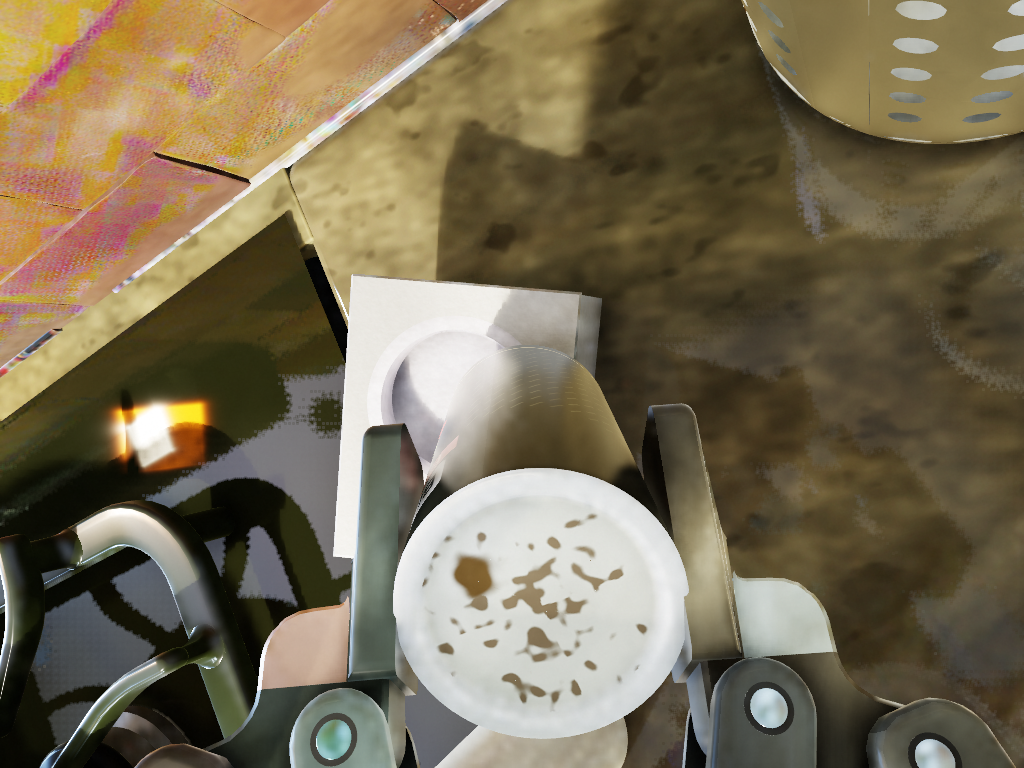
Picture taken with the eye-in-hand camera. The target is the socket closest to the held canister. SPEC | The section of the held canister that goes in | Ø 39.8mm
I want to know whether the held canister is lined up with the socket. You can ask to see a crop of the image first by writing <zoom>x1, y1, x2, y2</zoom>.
<zoom>260, 220, 750, 710</zoom>
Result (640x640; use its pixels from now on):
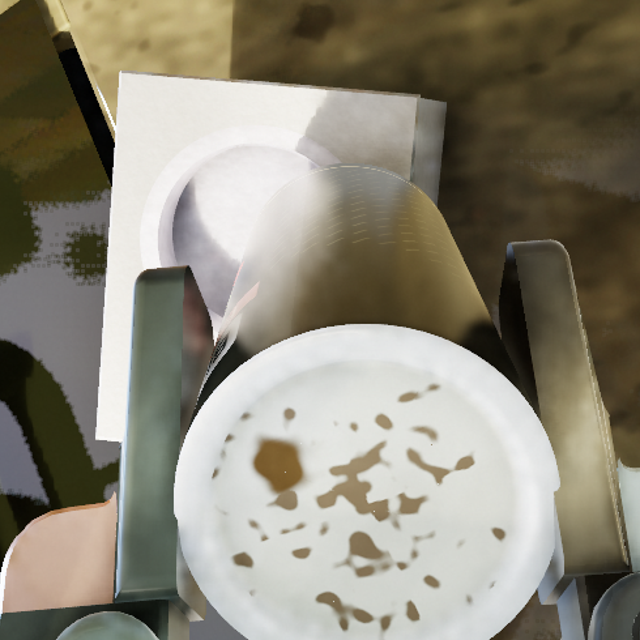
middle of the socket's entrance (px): (256, 243)
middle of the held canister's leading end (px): (350, 263)
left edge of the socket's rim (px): (157, 242)
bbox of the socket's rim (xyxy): [158, 143, 355, 341]
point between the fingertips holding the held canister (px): (351, 283)
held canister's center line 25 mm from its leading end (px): (351, 305)
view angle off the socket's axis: 11°
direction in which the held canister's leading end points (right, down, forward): [0.01, -0.23, 0.97]

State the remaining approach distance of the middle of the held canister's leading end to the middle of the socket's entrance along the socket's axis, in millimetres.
Can't tell exactly when looking along the axis: roughly 2 to 23 mm. A side view would help.
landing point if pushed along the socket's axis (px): (353, 257)
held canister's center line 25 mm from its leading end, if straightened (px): (341, 283)

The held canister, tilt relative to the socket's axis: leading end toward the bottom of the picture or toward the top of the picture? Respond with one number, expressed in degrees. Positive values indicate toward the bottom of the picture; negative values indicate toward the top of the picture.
-8

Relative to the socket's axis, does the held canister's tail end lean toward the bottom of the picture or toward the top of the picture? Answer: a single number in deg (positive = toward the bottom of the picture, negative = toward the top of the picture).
8

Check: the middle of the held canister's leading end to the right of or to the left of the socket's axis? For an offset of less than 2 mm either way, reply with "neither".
right

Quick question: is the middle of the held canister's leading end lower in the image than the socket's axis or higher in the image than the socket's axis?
lower

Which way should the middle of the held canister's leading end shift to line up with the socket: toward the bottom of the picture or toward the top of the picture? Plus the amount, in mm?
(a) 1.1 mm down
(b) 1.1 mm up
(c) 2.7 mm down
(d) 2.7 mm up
d

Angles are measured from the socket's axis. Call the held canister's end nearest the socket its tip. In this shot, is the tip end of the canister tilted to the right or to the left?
It's tilted to the left.
